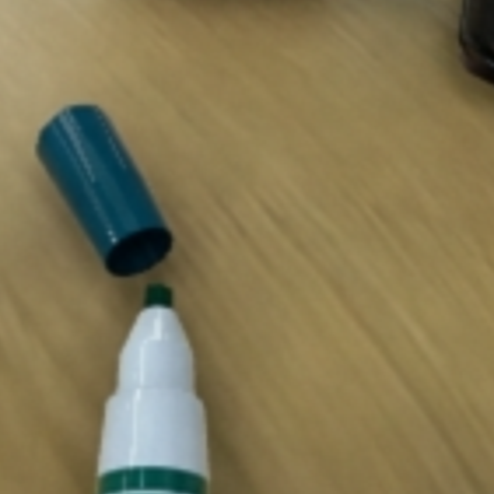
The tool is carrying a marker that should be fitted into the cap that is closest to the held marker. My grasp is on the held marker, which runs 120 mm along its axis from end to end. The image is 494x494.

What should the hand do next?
Tilt the marker's rear end 24.6° to the right and 8.4° away from the viewer, pivoting on its leading end. Then guide it straight in.
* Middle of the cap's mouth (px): [139, 252]
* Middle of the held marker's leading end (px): [156, 283]
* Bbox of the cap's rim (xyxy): [106, 228, 171, 275]
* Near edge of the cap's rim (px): [129, 234]
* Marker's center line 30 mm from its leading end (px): [150, 441]
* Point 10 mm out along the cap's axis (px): [162, 293]
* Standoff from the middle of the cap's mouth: 8 mm
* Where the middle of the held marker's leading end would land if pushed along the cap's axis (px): [138, 250]
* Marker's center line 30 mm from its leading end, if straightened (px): [233, 426]
